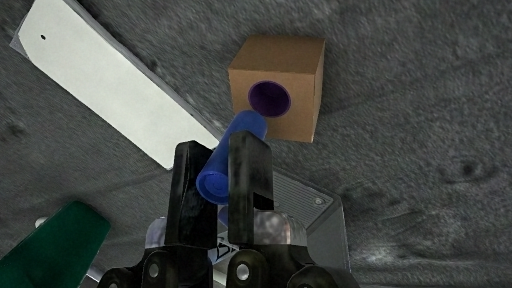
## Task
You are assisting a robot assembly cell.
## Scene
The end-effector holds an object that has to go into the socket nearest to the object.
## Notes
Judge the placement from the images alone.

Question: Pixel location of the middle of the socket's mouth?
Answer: (269, 99)
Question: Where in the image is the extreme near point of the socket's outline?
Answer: (276, 84)
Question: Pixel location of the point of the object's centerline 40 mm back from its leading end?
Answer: (220, 180)
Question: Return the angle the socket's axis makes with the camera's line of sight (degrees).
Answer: 37°
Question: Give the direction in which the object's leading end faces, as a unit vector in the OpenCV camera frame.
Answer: [0.26, -0.55, 0.80]
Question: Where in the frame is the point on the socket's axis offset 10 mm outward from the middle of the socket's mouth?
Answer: (264, 112)
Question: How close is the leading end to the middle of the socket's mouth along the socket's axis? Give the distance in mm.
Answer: 14 mm
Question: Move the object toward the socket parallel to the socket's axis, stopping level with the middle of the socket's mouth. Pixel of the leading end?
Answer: (258, 108)
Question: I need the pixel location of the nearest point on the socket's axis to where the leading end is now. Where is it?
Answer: (261, 117)
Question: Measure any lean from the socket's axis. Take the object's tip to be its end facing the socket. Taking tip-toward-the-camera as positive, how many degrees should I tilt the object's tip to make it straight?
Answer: 8 degrees
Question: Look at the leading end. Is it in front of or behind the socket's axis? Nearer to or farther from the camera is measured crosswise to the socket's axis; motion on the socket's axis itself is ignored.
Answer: behind
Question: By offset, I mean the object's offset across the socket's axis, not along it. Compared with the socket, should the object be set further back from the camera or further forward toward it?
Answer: Further forward
